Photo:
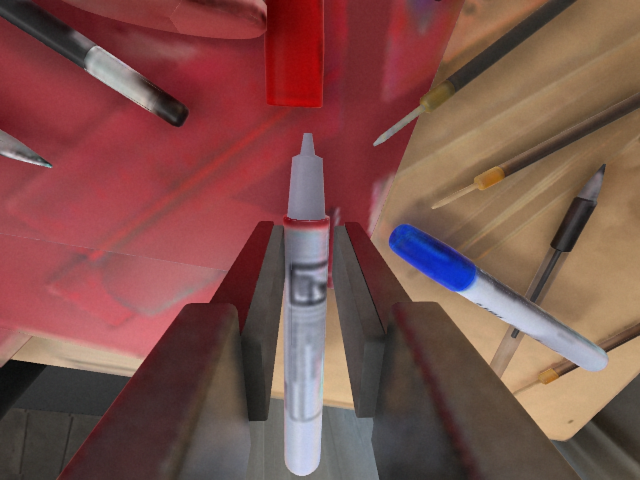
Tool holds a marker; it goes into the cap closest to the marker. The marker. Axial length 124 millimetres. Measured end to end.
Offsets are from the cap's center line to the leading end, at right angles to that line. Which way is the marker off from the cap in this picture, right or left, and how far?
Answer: Right, 4.1 mm
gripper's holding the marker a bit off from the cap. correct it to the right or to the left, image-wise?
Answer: to the left
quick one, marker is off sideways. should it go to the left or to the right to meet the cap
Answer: to the left
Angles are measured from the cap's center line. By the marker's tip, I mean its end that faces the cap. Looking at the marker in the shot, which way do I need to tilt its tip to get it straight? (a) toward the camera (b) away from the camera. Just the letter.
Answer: a
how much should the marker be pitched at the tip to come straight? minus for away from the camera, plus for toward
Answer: +9.4°
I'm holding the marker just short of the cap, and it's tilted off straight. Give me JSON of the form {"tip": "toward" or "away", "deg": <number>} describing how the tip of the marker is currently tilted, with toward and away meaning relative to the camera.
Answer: {"tip": "away", "deg": 9.4}
